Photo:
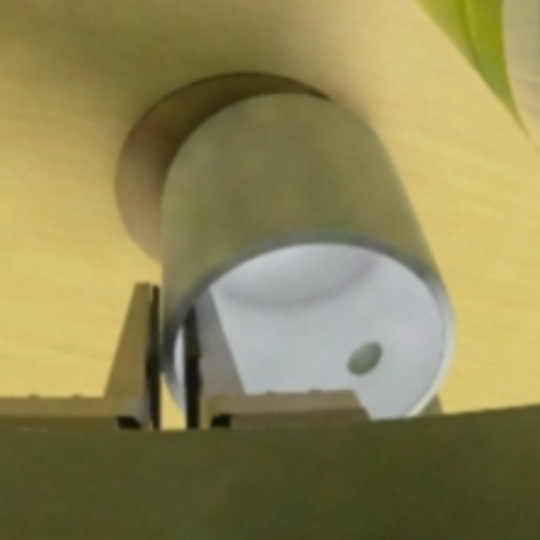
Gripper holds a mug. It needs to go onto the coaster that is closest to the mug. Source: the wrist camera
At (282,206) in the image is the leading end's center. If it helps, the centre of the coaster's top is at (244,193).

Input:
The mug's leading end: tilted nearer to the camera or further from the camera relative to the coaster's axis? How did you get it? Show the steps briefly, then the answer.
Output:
If it were straight, the mug would be seen about 37° from end-on
It's seen about 27° from end-on
Its tail end leans 37 - 27 = 10° nearer to the camera, so its leading end points further from the camera
Answer: Further

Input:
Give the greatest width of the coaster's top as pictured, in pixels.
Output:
258

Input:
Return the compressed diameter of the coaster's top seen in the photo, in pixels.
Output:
211

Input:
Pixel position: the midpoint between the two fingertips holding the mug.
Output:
(172,321)

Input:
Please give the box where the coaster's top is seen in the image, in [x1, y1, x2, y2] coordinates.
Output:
[115, 75, 371, 287]

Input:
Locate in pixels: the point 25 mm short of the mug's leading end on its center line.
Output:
(289,239)

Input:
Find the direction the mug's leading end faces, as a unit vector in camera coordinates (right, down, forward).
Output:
[0.03, -0.52, 0.85]

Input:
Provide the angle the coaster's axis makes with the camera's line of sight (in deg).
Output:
36

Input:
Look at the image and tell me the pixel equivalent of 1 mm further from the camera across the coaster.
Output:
2.1

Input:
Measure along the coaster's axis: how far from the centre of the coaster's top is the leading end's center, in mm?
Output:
11.6 mm

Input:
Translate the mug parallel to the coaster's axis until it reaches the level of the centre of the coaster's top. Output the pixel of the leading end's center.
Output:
(279,188)

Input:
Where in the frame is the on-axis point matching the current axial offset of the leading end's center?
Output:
(246,211)
